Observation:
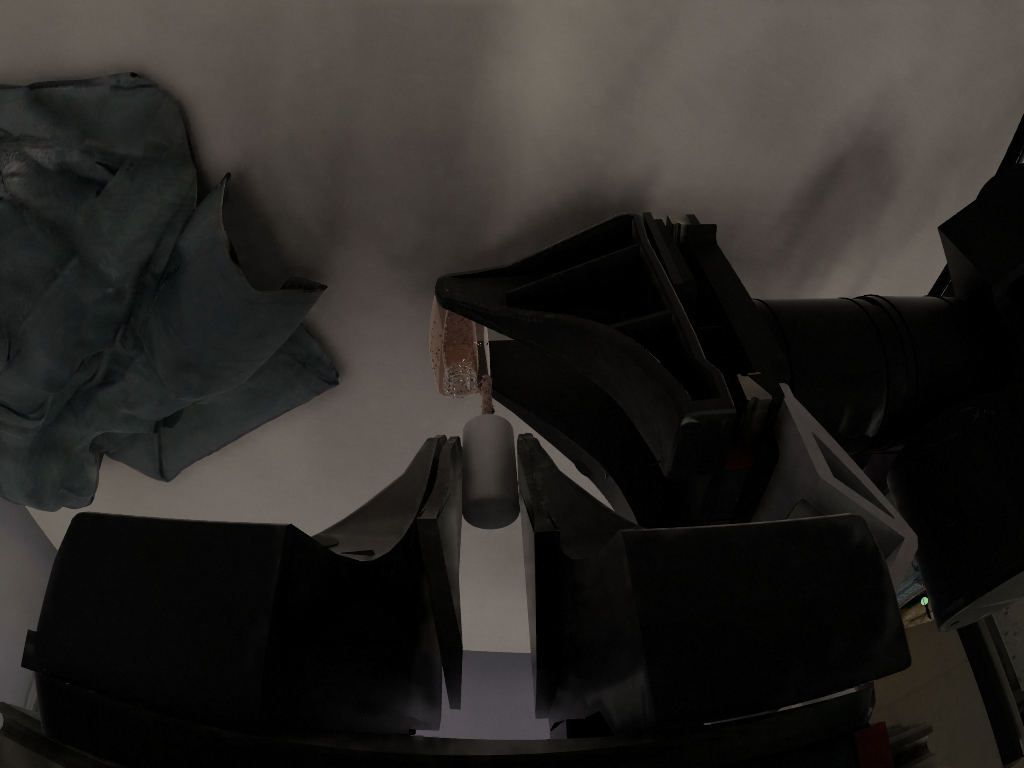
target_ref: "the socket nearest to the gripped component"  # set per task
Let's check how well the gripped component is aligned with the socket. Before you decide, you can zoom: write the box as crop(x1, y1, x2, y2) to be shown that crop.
crop(410, 330, 540, 460)
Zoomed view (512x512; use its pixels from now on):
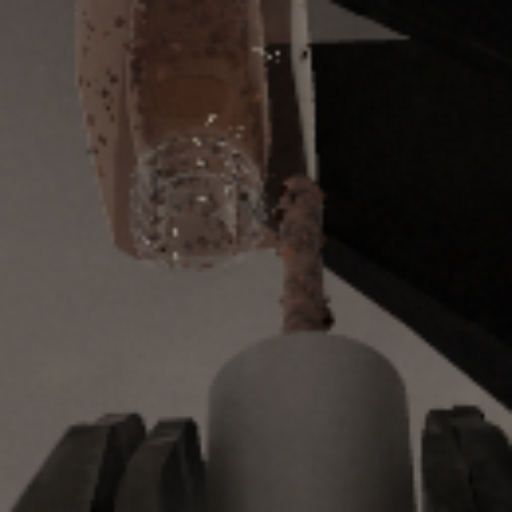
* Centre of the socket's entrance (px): (196, 241)
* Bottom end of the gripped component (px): (298, 189)
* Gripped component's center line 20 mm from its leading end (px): (304, 358)
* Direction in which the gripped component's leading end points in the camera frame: [-0.06, -0.64, 0.76]
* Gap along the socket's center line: 2.4 mm
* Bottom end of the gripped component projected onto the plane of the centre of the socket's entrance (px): (298, 170)
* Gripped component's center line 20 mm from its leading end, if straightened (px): (300, 363)
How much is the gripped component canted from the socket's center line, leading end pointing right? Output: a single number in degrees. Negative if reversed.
-1
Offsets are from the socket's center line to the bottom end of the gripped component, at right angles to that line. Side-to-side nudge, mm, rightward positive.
-8.6 mm
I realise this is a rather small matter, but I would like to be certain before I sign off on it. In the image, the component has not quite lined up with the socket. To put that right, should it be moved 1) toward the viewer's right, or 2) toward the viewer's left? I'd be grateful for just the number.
2
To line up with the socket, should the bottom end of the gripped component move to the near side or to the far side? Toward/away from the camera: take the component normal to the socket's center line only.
Far side
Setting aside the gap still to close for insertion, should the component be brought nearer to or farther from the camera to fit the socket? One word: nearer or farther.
farther
